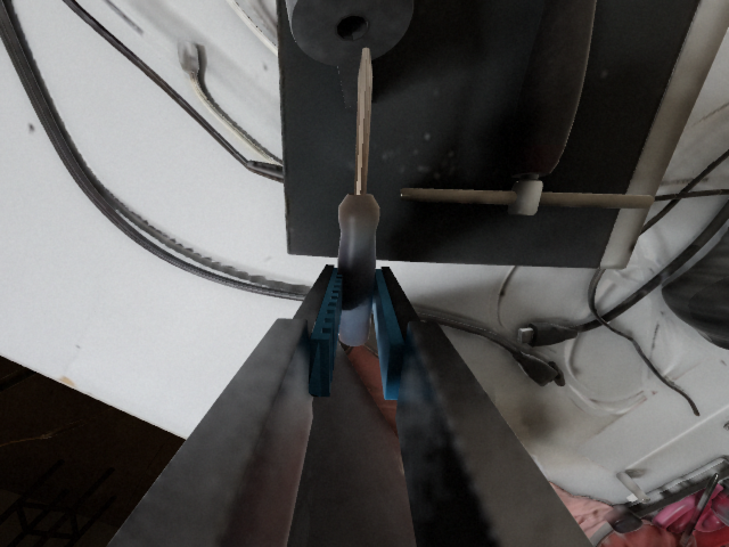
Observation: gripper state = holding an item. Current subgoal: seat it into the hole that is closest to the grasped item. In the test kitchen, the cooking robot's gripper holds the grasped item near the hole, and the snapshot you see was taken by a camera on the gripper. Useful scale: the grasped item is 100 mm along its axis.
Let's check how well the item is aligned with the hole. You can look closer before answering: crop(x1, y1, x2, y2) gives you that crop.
crop(310, 0, 490, 180)
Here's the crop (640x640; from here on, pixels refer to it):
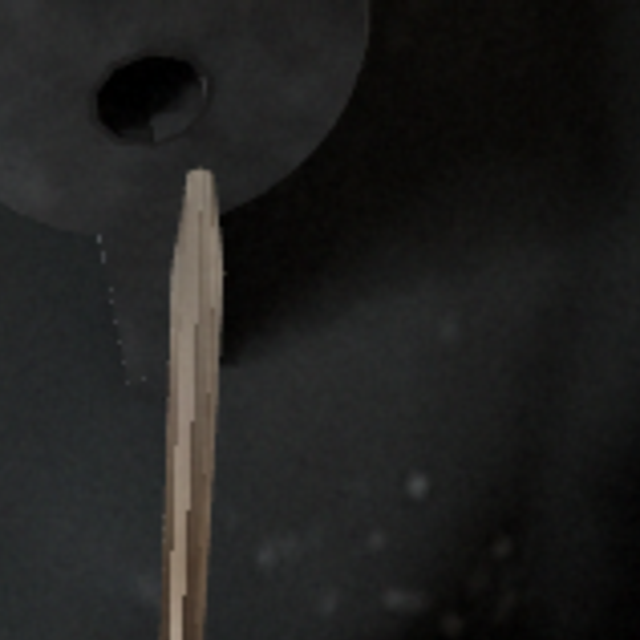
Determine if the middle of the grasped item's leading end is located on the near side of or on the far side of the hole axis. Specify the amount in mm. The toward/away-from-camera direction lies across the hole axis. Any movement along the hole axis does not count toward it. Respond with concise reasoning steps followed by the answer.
Leading end at [201, 166], hole at [151, 101]
Gap along the axis ≈ 3.2 mm
Pushed straight in, it lands at [195, 111]
Its miss has a component of 19.2 px to the far side
Scale that way ≈ 10.87 px/mm
Offset = 19.2 / 10.87 = 1.8 mm
Answer: far side, 1.8 mm
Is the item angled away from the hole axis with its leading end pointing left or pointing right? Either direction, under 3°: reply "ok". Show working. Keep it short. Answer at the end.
Leading end at [201, 166]
20 mm back along its center line: [188, 489]
If it were straight, that would be at [232, 479]
The difference has a component of 45.0 px left
At about 12.12 px/mm, that's 45.0 / 12.12 = 3.7 mm
Its rear end leans asin(3.7 / 20) = 11° that way, so its leading end points right
Answer: right
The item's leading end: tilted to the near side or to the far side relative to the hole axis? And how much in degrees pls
near side, 8°
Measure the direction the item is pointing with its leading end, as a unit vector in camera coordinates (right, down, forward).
[0.05, -0.89, -0.45]
